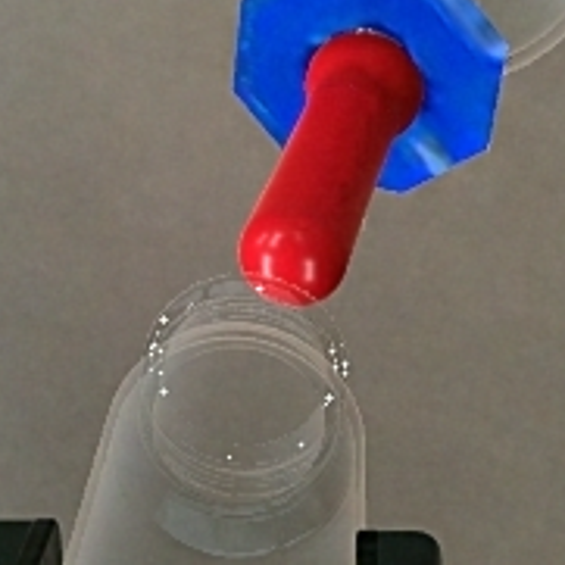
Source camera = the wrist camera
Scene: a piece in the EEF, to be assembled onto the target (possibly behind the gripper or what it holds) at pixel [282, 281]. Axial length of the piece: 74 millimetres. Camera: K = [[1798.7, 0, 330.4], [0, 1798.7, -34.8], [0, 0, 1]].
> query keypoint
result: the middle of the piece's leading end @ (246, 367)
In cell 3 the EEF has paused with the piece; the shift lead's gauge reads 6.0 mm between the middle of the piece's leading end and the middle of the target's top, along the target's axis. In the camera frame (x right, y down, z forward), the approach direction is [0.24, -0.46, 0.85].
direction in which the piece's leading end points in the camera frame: [0.02, -0.21, 0.98]
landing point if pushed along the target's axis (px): (260, 333)
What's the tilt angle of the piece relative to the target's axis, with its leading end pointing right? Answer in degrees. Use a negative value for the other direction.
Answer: -6
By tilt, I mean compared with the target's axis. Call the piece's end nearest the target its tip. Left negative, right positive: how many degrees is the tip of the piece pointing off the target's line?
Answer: -6°
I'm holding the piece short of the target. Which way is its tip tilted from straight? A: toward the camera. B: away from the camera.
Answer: B
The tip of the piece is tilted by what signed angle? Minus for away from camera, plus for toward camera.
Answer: -20°
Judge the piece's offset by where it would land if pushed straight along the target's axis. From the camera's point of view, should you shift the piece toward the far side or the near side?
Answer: The near side
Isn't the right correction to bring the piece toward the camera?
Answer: Yes
